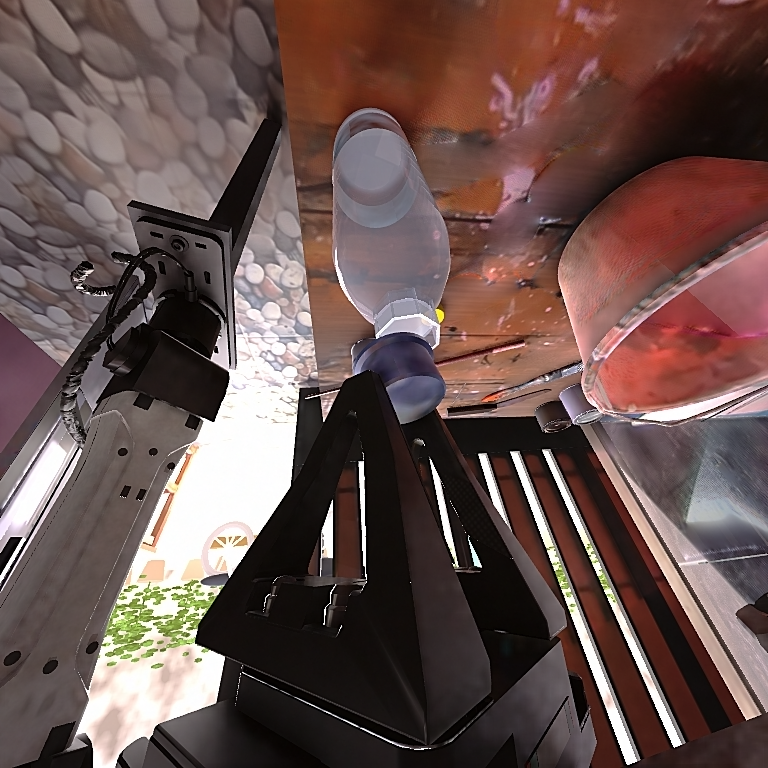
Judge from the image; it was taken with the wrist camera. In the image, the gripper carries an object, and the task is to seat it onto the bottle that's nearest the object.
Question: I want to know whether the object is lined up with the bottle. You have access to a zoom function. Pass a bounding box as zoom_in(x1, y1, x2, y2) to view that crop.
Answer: zoom_in(300, 270, 490, 460)
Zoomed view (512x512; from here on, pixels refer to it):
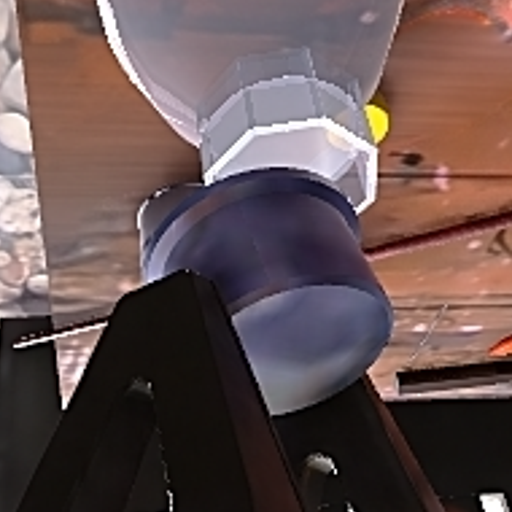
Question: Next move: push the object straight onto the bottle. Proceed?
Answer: No. Tilt the object's tail end 9° left, pivoting on its leading end. Shift the object 7.6 mm right and 4.9 mm closer to the camera. Then slide it straight on.
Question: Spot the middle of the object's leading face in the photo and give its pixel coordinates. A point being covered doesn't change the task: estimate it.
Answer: [252, 253]
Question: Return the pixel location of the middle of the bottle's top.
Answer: [292, 188]
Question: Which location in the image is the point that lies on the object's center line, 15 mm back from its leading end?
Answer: [281, 328]
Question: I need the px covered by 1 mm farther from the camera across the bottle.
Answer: 4.7
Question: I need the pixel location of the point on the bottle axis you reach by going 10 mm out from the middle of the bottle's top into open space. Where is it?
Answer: [302, 237]
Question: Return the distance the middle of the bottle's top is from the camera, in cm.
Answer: 12.3 cm
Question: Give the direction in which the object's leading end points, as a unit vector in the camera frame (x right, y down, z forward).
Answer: [-0.25, -0.74, 0.62]
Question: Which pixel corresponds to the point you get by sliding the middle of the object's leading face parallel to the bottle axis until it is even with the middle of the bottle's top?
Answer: [247, 219]
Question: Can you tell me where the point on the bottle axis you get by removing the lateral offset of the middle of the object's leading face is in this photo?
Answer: [299, 223]
